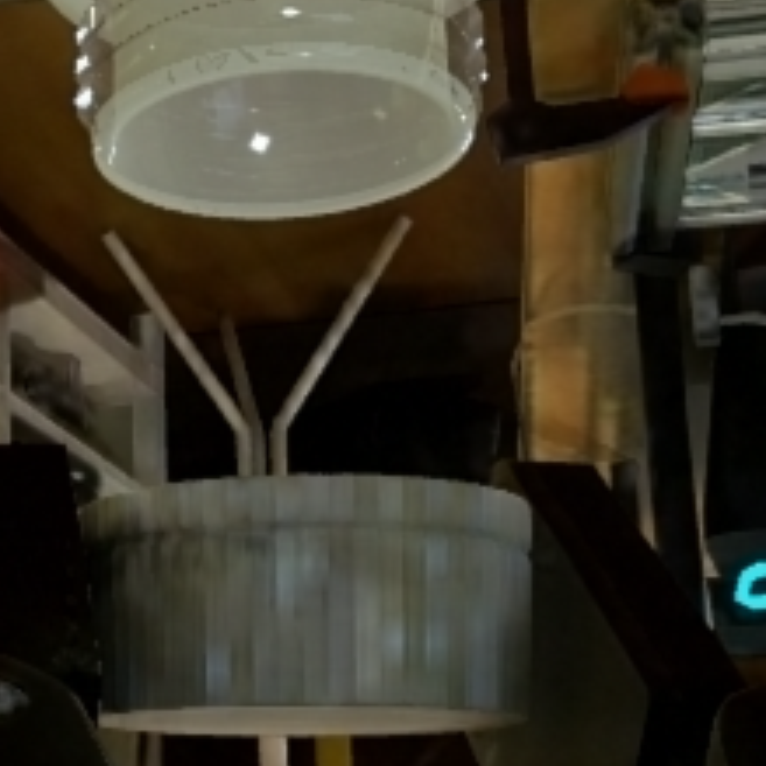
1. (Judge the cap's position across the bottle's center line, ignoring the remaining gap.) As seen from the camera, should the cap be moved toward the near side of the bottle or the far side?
near
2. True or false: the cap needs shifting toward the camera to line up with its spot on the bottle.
True
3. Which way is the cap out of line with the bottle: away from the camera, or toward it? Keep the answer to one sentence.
It is out of line away from the camera.
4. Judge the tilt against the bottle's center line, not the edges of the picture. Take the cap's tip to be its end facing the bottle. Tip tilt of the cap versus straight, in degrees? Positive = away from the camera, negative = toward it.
-6°
